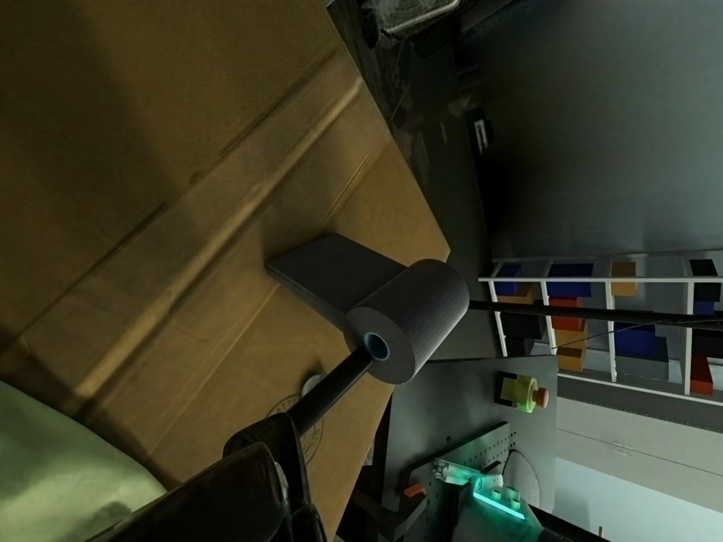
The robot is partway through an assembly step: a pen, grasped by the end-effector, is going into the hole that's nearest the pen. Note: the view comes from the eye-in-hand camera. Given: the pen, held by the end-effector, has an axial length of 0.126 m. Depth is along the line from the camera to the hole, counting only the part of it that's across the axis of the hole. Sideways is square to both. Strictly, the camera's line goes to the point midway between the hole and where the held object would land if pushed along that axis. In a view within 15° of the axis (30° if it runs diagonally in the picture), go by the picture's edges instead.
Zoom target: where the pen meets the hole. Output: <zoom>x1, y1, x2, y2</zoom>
<zoom>290, 310, 410, 430</zoom>
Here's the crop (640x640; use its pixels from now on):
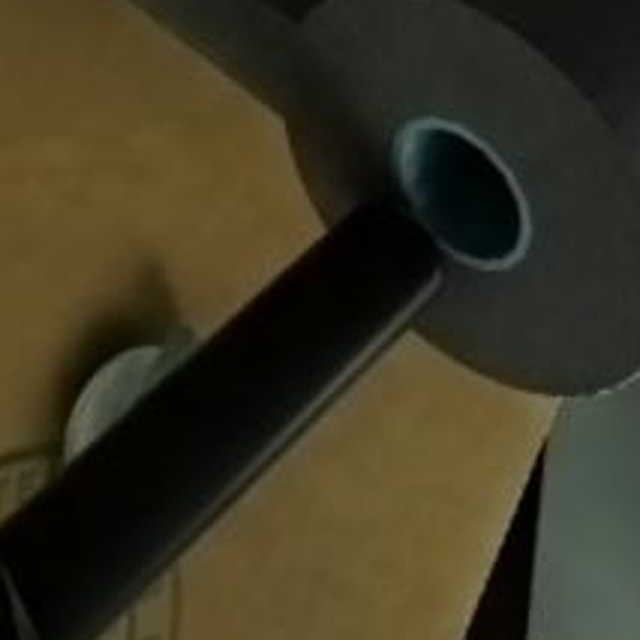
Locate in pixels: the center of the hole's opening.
(459,194)
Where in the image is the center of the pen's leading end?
(407,242)
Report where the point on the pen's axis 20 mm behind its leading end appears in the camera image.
(245,396)
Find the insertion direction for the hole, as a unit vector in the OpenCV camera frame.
[0.62, -0.38, 0.68]
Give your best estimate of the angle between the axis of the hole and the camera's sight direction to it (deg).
53
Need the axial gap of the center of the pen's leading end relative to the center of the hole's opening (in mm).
1
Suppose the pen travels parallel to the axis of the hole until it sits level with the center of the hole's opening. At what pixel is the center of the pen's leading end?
(415,235)
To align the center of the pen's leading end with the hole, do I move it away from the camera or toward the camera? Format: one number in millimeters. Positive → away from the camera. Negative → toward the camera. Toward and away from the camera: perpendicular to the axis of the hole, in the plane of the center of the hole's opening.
-9
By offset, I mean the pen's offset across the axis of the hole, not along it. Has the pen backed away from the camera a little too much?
Yes
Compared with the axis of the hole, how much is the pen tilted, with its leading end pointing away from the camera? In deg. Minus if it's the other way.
-3
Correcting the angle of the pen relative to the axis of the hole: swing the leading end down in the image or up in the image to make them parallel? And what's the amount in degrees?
0°
